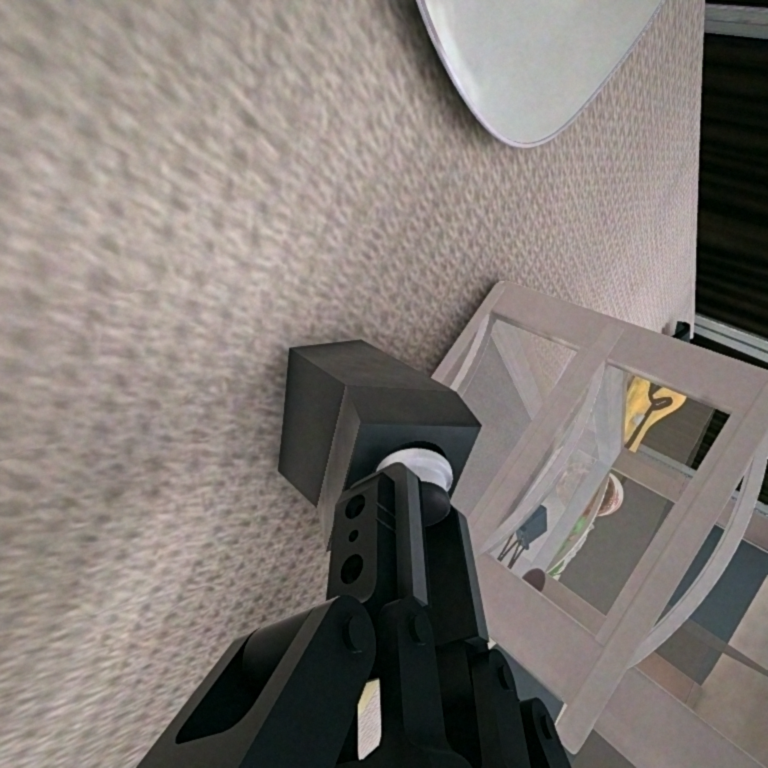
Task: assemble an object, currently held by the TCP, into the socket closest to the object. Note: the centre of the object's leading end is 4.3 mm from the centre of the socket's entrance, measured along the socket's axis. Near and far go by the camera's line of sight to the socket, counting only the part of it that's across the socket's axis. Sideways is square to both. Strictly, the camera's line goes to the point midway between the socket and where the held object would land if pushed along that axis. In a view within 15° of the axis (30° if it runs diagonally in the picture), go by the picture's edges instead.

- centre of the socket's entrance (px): [409, 472]
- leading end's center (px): [413, 472]
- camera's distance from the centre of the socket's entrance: 14.5 cm
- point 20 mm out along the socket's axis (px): [432, 521]
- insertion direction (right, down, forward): [-0.28, -0.52, 0.80]
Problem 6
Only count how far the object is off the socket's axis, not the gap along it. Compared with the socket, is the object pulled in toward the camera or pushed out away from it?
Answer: Pulled in
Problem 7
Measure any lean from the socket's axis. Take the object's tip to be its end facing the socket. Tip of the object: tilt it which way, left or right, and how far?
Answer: 17° to the left
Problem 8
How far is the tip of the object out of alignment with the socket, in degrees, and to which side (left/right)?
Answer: 17 degrees, right
